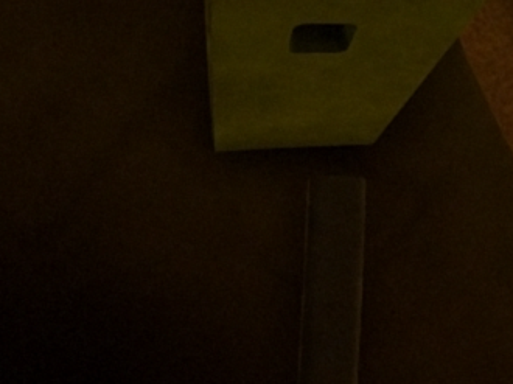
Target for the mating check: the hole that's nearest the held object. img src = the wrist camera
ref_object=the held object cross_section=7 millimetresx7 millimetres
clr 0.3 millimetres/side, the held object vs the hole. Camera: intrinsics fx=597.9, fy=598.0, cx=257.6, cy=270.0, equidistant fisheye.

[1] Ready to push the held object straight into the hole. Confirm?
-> No. Swing the held object's rear end 8° to the right, pivoting on its leading end. Turn it 5° clockwise, as seen from its rear end. Shift the held object 9.0 mm nearer to the camera. Then slide it straight in.

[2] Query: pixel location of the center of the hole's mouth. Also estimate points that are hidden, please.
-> x=321, y=39

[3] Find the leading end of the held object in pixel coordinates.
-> x=335, y=182

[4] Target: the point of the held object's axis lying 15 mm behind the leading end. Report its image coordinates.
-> x=330, y=300

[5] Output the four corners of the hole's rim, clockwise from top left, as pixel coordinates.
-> x=293, y=24, x=359, y=23, x=346, y=52, x=286, y=53

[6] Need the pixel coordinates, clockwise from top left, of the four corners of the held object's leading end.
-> x=310, y=174, x=367, y=177, x=358, y=189, x=306, y=186

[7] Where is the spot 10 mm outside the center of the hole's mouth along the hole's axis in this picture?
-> x=331, y=115

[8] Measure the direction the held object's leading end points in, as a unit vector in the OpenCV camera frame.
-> [0.06, -1.00, 0.08]

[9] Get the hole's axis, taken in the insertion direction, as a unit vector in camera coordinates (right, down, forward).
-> [-0.08, -0.99, 0.10]

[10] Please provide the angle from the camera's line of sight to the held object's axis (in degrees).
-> 77

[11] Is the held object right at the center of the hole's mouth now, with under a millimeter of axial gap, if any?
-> no

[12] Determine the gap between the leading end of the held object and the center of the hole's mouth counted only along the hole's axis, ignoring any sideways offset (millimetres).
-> 15.9

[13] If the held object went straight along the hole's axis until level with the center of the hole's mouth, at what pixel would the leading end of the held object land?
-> x=322, y=69

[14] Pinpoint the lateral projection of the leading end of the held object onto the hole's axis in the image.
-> x=336, y=163
